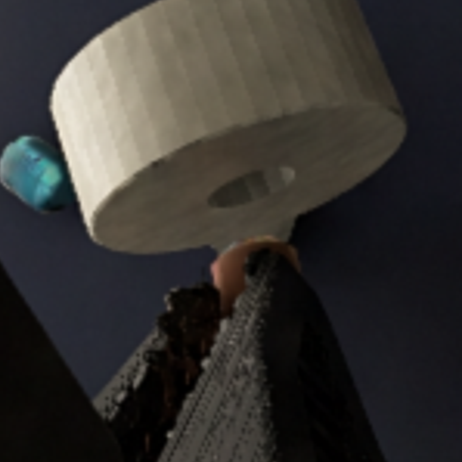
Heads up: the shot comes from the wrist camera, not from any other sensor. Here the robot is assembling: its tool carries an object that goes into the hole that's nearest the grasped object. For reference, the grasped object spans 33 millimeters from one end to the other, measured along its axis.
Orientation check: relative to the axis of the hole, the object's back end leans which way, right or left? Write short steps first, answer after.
Leading end at (251, 249)
10 mm back along its center line: (262, 297)
If it were straight, that would be at (269, 298)
The difference has a component of 6.0 px left
At about 5.37 px/mm, that's 6.0 / 5.37 = 1.1 mm
Its back end leans asin(1.1 / 10) = 6° that way, so its leading end points right
So: Left
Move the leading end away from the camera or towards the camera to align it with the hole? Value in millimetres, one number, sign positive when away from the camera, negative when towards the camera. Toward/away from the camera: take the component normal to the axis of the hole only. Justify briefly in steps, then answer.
Leading end at (251, 249), hole at (251, 187)
Gap along the axis ≈ 10.1 mm
Pushed straight in, it lands at (234, 200)
Its miss has a component of 6.6 px away from the camera
Scale that way ≈ 1.59 px/mm
Offset = 6.6 / 1.59 = 4.2 mm
So: -4.2
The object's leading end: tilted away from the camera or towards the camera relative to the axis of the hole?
Away
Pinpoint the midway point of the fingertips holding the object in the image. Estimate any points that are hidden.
(253, 288)
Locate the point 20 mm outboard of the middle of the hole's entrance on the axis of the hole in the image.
(286, 286)
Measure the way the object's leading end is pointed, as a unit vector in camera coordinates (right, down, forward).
[-0.20, -0.90, 0.39]
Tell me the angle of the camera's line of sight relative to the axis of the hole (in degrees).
72°
